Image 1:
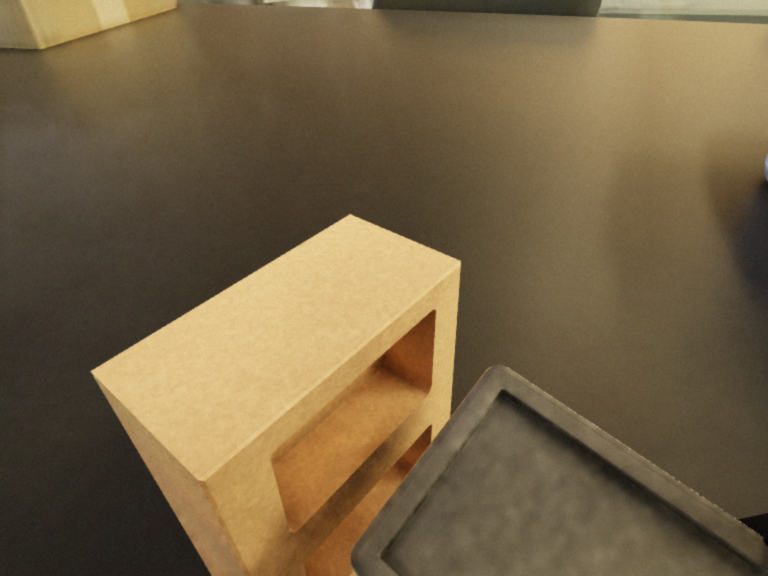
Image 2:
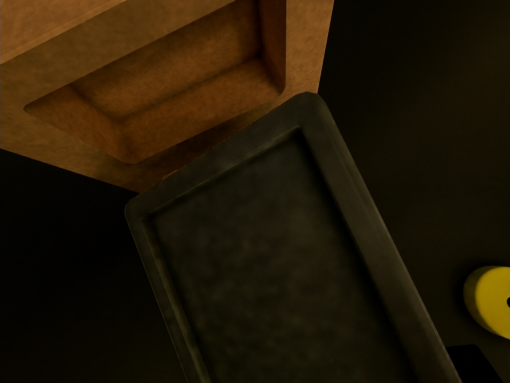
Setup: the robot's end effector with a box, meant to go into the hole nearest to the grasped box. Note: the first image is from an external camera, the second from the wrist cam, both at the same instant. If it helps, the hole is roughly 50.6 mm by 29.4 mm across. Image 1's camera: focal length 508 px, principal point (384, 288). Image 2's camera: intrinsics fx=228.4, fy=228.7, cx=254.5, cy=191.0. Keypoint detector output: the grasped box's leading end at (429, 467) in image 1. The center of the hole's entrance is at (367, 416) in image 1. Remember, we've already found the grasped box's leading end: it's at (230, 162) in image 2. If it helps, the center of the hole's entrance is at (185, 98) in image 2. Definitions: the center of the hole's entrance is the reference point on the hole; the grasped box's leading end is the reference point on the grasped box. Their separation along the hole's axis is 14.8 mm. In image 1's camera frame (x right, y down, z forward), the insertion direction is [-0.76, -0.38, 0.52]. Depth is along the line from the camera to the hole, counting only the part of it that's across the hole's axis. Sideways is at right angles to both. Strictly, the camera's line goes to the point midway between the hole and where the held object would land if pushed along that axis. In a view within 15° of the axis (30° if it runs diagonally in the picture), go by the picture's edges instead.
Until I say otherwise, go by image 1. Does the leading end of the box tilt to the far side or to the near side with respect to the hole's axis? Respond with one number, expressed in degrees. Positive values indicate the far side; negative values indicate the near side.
-6
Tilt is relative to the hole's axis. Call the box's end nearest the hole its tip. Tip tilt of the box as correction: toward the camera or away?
As correction, the tip should be tilted 6° away from the camera.
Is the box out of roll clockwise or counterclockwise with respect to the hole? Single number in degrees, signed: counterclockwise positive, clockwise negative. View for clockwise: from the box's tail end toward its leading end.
+20
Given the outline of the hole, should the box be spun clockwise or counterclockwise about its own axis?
Clockwise
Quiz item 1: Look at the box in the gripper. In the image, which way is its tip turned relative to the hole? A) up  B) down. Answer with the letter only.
A
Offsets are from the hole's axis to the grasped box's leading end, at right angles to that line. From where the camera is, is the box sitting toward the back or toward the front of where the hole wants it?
back
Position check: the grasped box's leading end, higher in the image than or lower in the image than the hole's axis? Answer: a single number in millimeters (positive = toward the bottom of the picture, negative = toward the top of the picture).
+1.3
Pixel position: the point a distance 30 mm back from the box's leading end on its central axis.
(551, 566)
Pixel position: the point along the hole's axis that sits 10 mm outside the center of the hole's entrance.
(402, 441)
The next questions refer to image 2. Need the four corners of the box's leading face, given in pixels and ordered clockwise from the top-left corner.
(117, 205), (310, 81), (330, 123), (195, 197)
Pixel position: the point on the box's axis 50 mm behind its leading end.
(315, 366)
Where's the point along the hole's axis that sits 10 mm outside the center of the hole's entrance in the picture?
(199, 135)
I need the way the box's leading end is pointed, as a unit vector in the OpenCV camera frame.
[-0.39, -0.91, 0.13]
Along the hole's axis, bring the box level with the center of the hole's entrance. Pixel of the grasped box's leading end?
(210, 114)
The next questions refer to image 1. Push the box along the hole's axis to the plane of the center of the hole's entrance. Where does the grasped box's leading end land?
(378, 431)
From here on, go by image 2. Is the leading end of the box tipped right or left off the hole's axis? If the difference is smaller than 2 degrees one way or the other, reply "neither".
neither
